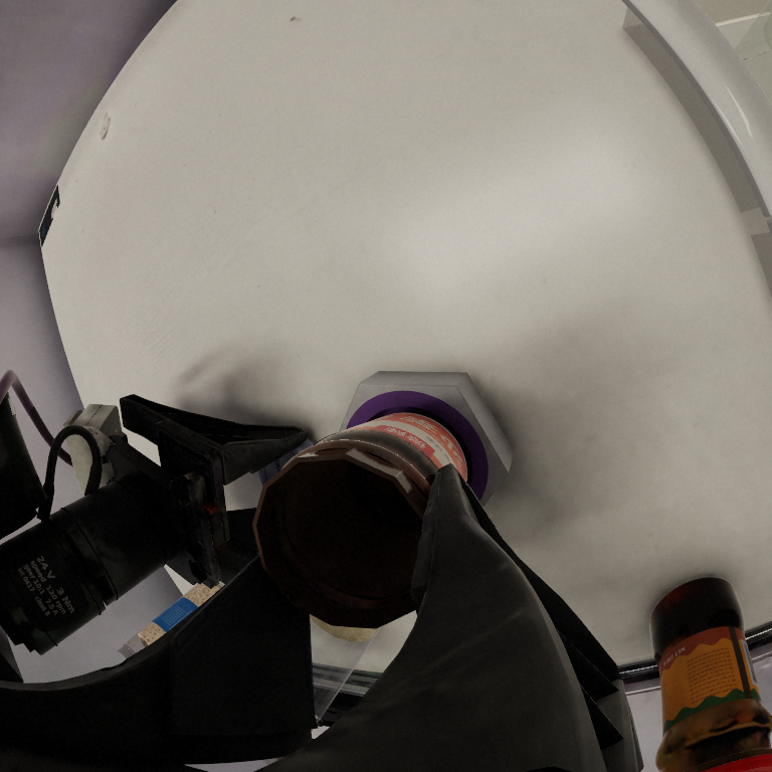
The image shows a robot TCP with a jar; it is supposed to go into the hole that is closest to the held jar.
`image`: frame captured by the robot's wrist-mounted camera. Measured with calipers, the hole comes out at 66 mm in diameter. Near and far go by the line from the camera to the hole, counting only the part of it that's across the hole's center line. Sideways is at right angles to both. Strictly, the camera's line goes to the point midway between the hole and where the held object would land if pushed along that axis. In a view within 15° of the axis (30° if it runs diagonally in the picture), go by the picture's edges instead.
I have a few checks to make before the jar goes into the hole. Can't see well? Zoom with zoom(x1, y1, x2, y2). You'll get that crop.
zoom(210, 370, 520, 680)
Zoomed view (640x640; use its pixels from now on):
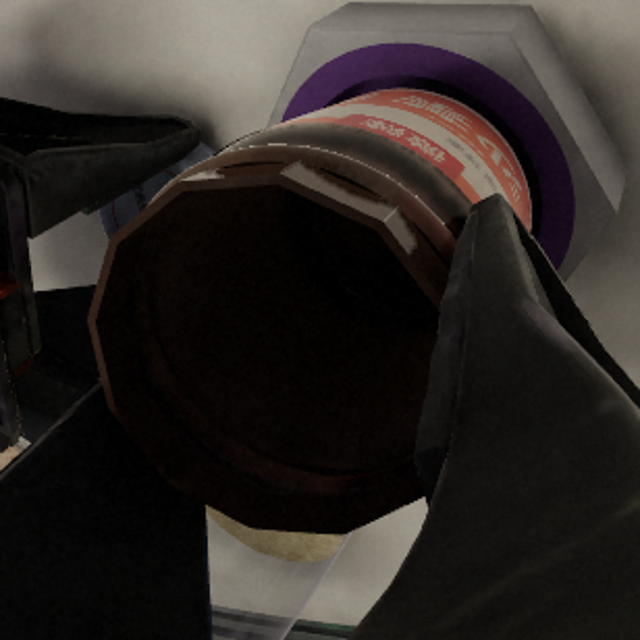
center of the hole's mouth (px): (415, 196)
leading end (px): (407, 211)
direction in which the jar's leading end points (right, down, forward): [0.25, -0.01, 0.97]
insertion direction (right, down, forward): [0.40, -0.28, 0.87]
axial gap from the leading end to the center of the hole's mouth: 8 mm
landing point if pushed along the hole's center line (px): (418, 196)

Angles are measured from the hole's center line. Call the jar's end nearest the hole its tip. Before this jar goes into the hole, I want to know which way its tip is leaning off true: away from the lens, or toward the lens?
Away from the lens

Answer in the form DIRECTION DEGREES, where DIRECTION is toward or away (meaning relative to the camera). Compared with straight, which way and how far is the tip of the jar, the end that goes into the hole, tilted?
away 18

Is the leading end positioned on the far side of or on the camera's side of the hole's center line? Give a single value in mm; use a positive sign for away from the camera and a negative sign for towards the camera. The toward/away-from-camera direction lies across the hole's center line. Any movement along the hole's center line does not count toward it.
-1

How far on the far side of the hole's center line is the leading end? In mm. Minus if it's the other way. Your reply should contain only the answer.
-1
